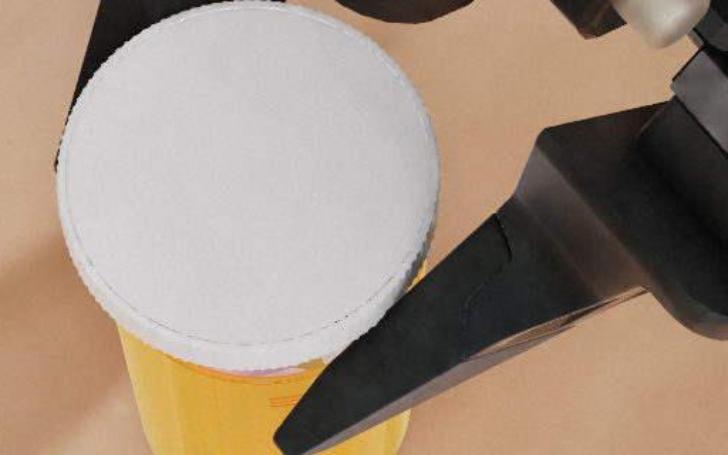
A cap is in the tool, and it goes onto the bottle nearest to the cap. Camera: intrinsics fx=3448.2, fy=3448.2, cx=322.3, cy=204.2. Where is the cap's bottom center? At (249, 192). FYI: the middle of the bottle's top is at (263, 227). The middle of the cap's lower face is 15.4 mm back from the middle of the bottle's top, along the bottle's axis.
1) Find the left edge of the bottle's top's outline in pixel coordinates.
(96, 240)
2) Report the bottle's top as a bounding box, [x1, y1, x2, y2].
[98, 76, 427, 382]
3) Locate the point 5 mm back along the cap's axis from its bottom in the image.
(248, 176)
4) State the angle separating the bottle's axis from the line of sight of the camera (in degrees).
21 deg
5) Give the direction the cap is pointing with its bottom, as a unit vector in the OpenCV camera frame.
[0.02, 0.37, 0.93]
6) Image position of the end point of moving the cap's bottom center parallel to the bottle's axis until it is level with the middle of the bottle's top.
(253, 238)
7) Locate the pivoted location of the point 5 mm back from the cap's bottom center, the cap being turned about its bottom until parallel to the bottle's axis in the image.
(248, 176)
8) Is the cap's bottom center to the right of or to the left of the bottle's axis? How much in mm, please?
left, 1 mm
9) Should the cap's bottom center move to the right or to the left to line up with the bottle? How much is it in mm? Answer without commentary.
right, 1 mm
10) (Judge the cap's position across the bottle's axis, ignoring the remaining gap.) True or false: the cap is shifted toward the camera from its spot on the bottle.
True
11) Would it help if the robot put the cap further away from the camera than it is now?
Yes
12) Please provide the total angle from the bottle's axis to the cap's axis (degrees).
0 deg
